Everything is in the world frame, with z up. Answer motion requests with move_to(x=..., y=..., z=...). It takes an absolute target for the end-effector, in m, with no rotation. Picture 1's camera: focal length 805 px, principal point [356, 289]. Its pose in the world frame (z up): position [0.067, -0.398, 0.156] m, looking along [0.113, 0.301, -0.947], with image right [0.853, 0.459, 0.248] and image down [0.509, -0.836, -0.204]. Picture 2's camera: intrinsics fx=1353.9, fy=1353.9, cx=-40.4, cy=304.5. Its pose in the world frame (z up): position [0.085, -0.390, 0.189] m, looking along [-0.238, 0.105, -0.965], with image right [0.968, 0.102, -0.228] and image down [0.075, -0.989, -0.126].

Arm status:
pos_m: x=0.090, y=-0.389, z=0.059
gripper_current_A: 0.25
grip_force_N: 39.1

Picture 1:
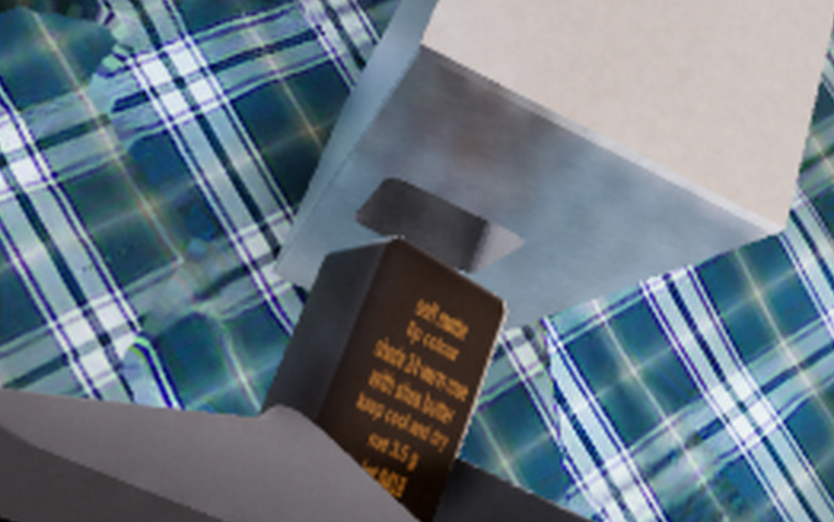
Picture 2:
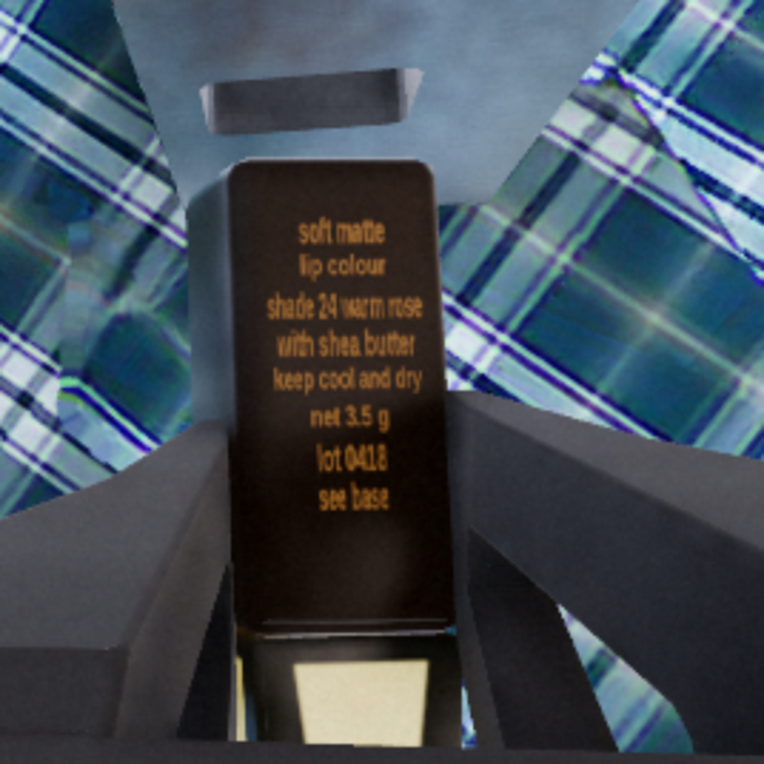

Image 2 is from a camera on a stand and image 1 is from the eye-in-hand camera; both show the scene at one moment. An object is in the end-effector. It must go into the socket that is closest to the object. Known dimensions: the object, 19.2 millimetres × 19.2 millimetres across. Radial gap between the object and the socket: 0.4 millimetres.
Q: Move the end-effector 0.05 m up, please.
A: move_to(x=0.090, y=-0.389, z=0.109)

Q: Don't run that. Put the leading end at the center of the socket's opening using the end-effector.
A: move_to(x=0.090, y=-0.381, z=0.055)
